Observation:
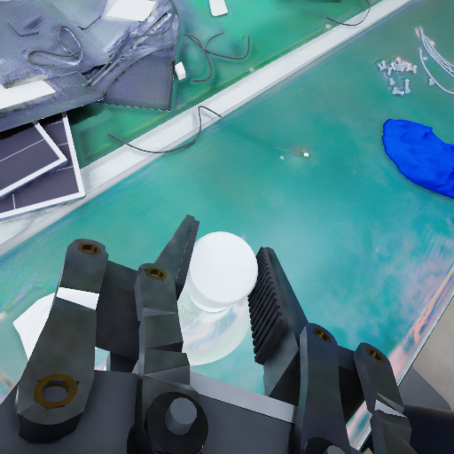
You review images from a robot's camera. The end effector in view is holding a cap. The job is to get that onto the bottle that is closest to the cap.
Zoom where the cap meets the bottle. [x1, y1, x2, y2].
[160, 230, 300, 370]
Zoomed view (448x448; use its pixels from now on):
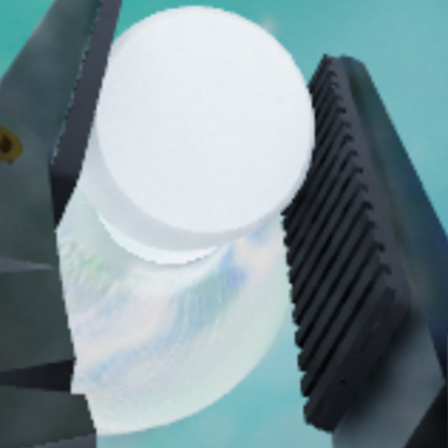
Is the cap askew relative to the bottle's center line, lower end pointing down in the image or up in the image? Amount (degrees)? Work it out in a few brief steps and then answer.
Lower end at [179, 136]
10 mm back along its center line: [194, 126]
If it were straight, that would be at [187, 118]
The difference has a component of 8.0 px down in the image
At about 6.36 px/mm, that's 8.0 / 6.36 = 1.3 mm
Its upper end leans asin(1.3 / 10) = 7° that way, so its lower end points up in the image
=> up, 7°
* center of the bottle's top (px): [169, 185]
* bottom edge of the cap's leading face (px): [174, 251]
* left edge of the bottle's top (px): [92, 182]
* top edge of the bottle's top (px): [171, 111]
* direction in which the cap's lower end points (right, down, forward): [-0.26, 0.29, 0.92]
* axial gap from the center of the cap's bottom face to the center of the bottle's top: 37.7 mm
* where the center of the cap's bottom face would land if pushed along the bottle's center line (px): [155, 192]
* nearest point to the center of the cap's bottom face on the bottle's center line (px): [197, 129]
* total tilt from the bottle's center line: 10°
